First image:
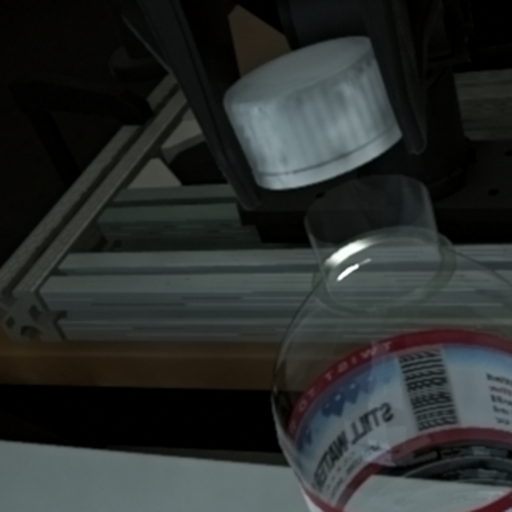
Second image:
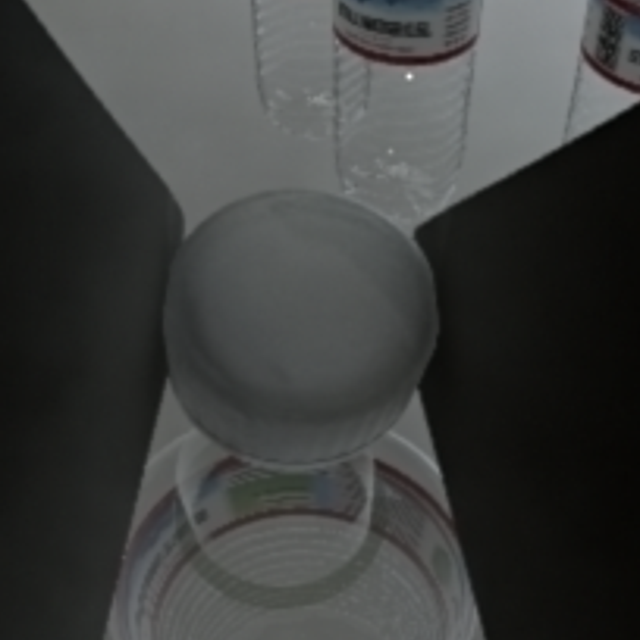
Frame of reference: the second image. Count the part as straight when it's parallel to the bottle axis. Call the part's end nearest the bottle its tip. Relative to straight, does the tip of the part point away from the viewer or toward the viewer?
away
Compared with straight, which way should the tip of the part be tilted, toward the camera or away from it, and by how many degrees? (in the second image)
Toward the camera, 9°
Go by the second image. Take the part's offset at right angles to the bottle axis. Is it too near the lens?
No
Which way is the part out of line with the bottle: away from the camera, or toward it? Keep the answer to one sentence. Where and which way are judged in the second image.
It is out of line away from the camera.
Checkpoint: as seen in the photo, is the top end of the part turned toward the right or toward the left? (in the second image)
right
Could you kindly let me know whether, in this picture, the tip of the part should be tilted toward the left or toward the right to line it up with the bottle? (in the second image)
The tip should be tilted toward the right.
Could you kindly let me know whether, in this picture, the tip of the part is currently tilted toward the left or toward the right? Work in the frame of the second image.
The tip is tilted toward the left.
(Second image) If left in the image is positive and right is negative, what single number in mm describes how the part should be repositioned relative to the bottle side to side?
+3.5 mm
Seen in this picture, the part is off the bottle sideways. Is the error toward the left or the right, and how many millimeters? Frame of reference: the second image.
Toward the right, 3.5 mm
